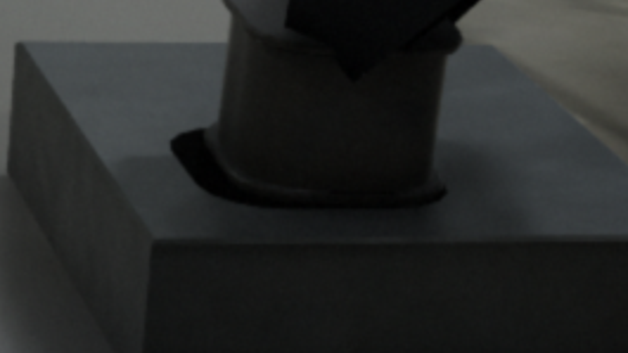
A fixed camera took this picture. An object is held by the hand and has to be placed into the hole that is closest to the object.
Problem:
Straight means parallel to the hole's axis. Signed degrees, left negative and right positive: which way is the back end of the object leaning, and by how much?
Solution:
+2°
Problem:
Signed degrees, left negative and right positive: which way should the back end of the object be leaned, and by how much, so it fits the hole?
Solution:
-2°
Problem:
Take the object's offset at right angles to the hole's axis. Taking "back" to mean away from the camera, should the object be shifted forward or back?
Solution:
back
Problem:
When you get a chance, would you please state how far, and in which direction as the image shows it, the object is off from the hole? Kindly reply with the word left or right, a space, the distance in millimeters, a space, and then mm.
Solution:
right 2 mm
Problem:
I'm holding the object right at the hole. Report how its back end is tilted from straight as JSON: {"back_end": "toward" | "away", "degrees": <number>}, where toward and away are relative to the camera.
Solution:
{"back_end": "toward", "degrees": 2}
